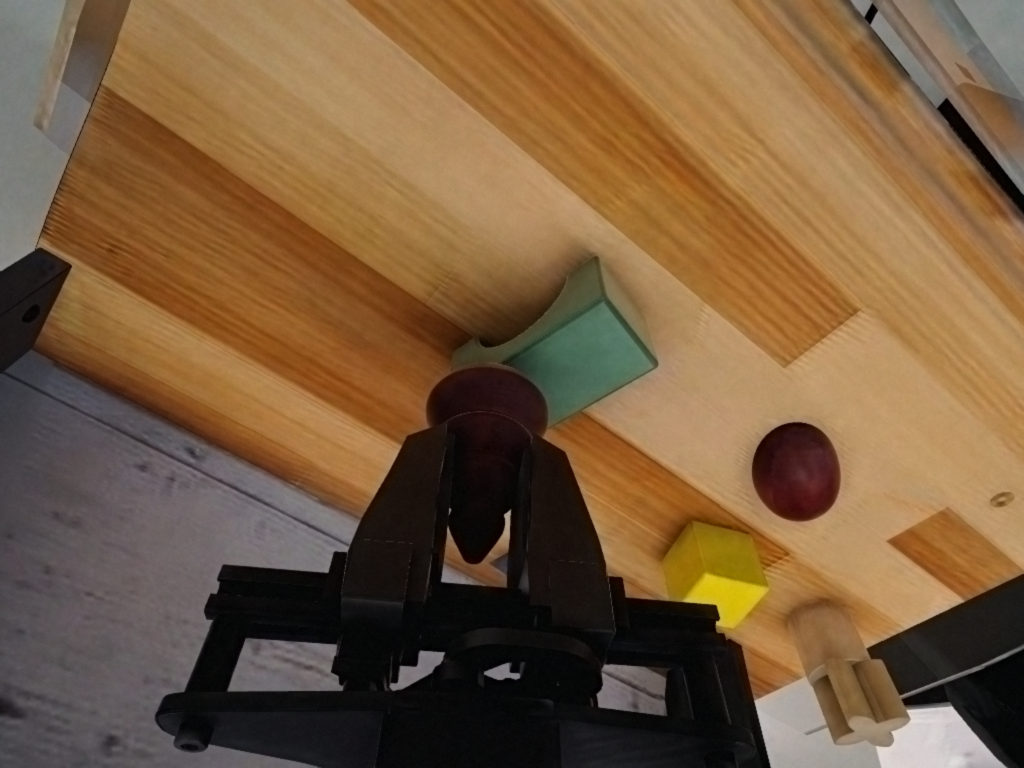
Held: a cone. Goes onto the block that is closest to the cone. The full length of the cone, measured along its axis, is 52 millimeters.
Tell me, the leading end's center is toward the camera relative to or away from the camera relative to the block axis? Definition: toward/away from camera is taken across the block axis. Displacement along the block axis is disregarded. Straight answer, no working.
toward
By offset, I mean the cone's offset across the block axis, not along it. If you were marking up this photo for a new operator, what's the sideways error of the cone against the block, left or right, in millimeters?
Left, 17.4 mm
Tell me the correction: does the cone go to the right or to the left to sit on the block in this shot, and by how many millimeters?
To the right, 17.4 millimeters
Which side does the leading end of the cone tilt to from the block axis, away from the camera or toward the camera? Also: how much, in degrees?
toward, 7°
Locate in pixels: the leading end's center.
(488, 399)
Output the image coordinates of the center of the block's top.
(548, 384)
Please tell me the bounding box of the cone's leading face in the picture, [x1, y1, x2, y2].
[435, 358, 542, 436]
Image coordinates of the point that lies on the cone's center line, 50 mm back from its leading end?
(473, 554)
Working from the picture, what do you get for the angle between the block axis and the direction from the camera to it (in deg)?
36°
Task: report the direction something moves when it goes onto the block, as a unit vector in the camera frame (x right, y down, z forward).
[0.03, -0.58, 0.81]
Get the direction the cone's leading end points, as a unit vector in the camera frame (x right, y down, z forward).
[0.04, -0.68, 0.73]
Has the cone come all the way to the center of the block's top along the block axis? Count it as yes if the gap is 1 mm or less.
no
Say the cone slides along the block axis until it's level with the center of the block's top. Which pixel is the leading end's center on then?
(491, 374)
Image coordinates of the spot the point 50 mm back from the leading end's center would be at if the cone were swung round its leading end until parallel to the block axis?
(475, 537)
